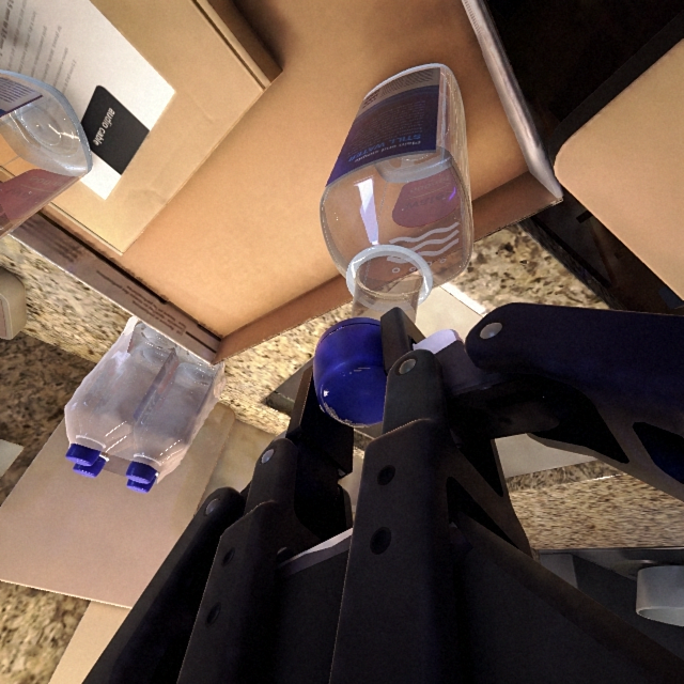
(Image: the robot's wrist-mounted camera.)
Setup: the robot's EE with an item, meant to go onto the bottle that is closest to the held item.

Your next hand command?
Swing the item's tail end 13 degrees left and 16 degrees to the far side, pivoting on its leading end. Shift the item 6.3 mm right and 5.2 mm to the near side. Then slide it straight on.
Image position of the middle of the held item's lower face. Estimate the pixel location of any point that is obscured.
[357, 352]
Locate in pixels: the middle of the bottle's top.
[382, 316]
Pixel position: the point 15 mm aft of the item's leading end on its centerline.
[362, 381]
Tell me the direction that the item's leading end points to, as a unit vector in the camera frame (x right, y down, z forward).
[-0.06, -0.59, 0.80]
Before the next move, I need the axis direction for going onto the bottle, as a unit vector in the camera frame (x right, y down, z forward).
[0.19, -0.77, 0.61]
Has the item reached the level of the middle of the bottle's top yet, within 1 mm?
no
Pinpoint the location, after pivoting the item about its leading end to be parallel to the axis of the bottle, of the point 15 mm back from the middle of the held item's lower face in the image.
[350, 389]
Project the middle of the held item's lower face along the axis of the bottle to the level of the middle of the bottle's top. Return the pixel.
[363, 323]
